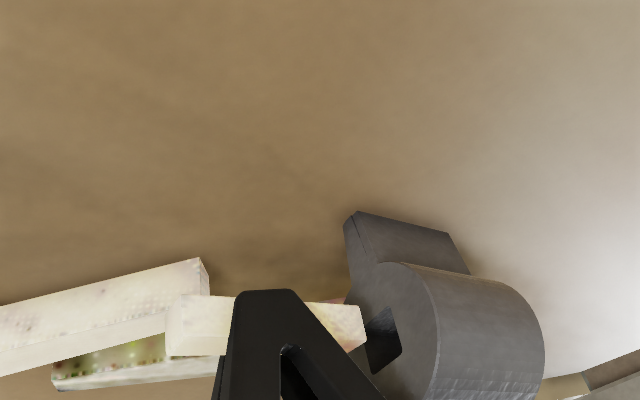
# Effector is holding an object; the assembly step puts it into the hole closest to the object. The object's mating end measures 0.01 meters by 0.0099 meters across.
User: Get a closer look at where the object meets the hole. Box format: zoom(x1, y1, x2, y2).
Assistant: zoom(270, 230, 440, 400)
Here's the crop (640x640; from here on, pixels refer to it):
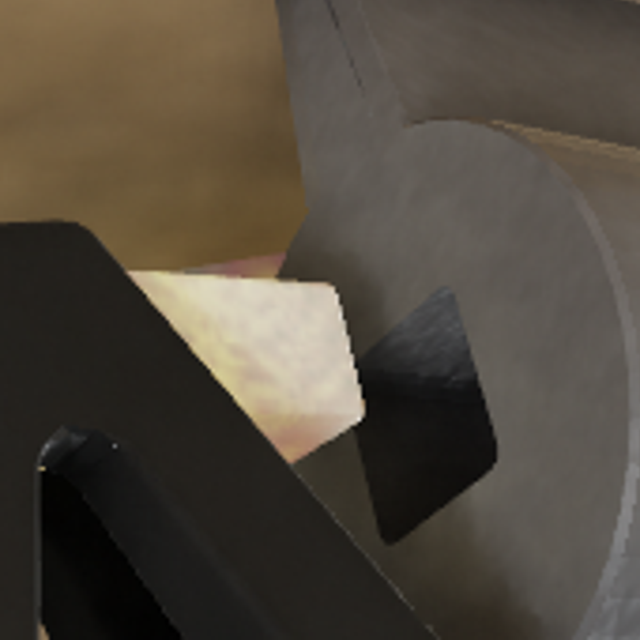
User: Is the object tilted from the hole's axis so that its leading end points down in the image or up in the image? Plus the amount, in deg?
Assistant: 4 deg up
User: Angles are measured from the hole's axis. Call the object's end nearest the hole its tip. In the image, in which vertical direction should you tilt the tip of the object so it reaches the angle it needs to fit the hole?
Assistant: Down
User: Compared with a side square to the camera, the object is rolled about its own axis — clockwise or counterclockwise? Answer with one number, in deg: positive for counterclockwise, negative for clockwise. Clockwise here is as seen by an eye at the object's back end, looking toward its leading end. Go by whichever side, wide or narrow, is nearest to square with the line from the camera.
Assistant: +24
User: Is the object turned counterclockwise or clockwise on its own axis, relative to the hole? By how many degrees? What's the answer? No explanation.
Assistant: 4 deg clockwise
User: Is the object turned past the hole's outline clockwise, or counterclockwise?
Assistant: clockwise
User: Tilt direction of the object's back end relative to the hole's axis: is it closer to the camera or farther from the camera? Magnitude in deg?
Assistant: 2 deg farther
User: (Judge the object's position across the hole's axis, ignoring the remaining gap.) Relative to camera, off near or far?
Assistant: Far
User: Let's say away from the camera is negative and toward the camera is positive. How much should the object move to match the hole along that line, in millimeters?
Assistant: +2 mm
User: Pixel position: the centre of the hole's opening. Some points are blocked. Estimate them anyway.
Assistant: [416, 415]
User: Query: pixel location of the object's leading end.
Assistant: [322, 374]
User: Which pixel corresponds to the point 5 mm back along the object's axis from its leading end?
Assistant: [259, 372]
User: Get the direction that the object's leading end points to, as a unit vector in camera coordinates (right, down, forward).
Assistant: [0.86, 0.14, 0.49]
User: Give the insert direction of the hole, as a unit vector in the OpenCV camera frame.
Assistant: [0.84, 0.21, 0.51]
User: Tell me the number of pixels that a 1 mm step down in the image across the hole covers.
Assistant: 15.1
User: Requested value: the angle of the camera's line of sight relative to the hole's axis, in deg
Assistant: 51
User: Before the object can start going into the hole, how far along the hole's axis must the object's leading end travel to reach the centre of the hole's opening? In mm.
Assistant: 7 mm
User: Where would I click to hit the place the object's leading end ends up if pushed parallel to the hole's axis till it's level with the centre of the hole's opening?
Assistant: [403, 383]
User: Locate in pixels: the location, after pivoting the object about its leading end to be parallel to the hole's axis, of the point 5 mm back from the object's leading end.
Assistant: [261, 367]
